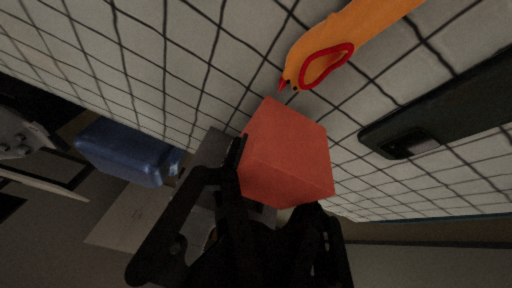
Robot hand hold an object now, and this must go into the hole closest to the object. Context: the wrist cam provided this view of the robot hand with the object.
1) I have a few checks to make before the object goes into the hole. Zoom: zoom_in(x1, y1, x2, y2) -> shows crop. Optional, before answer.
zoom_in(180, 108, 360, 288)
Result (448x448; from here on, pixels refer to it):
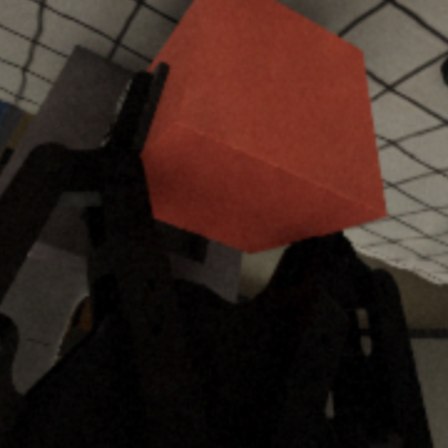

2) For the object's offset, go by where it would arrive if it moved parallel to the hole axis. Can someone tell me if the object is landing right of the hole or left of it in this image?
It's landing left of it.

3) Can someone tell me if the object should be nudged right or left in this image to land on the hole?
It should be nudged right.

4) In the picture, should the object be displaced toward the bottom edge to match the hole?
No

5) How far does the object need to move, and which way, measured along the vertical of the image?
5 mm toward the top

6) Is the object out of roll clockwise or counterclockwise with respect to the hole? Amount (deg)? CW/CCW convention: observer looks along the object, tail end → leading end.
1° counterclockwise

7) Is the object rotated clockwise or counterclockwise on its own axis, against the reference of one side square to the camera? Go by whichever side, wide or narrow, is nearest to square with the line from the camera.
counterclockwise

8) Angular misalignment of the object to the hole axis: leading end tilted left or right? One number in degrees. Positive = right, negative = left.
-1

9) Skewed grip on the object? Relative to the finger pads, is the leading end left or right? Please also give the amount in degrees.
0°
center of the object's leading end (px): (195, 154)
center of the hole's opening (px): (162, 179)
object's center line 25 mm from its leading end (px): (223, 131)
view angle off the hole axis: 28°
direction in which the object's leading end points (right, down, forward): [-0.44, 0.50, 0.75]
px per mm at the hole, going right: 1.6

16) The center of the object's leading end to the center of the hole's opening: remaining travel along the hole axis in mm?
Unclear from this far: roughly 36 to 59 mm. A closer look would settle it.
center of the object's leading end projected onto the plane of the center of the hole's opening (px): (155, 186)
